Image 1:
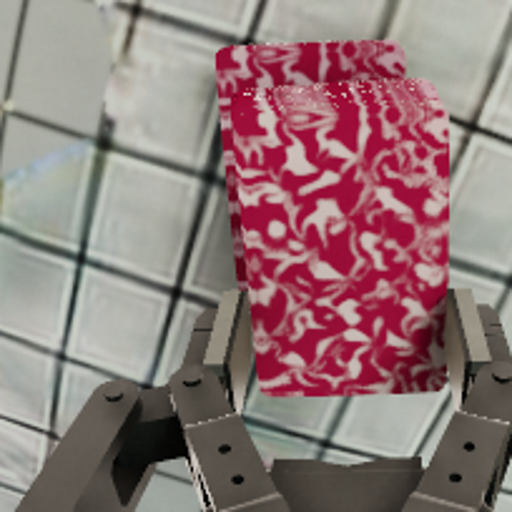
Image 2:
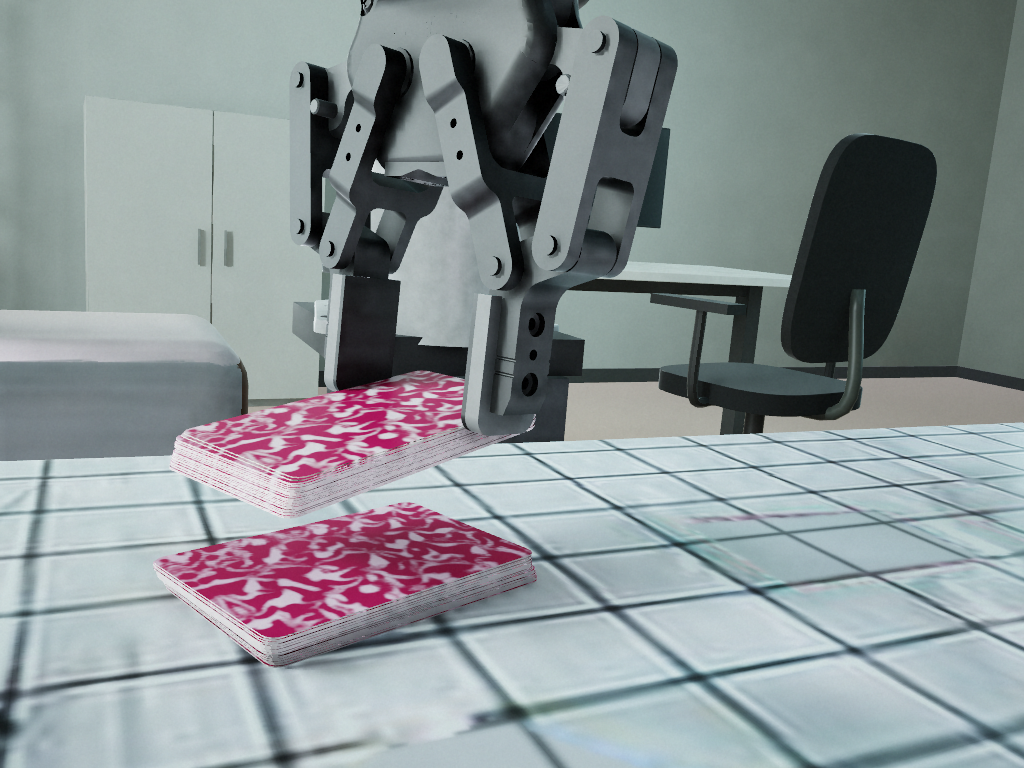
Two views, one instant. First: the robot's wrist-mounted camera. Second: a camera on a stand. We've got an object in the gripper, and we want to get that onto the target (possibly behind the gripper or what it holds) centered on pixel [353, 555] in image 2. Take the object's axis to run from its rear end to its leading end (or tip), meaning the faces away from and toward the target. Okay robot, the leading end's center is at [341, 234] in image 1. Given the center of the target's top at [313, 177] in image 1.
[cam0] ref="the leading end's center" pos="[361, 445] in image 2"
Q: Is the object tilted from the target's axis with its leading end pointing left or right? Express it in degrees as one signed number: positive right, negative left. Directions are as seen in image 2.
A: 6

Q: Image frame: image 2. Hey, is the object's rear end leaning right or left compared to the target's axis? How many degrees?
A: 6 degrees left

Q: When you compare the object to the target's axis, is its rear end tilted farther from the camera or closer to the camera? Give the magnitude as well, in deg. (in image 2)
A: 4 degrees closer

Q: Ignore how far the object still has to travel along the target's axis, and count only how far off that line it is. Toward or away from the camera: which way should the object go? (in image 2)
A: Toward the camera
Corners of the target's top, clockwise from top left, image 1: [212, 47], [401, 38], [404, 294], [238, 298]
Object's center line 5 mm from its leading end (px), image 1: [341, 239]
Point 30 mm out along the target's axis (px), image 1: [307, 211]
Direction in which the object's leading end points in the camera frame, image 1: [0.03, -0.28, 0.96]
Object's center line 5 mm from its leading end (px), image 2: [360, 428]
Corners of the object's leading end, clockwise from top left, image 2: [163, 466], [409, 395], [540, 426], [288, 521]
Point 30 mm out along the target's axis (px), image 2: [358, 449]
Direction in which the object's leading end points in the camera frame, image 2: [0.03, 0.97, 0.26]
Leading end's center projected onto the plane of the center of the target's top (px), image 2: [357, 539]
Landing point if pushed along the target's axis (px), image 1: [343, 200]

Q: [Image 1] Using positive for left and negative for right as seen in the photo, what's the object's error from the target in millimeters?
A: -10.4 mm
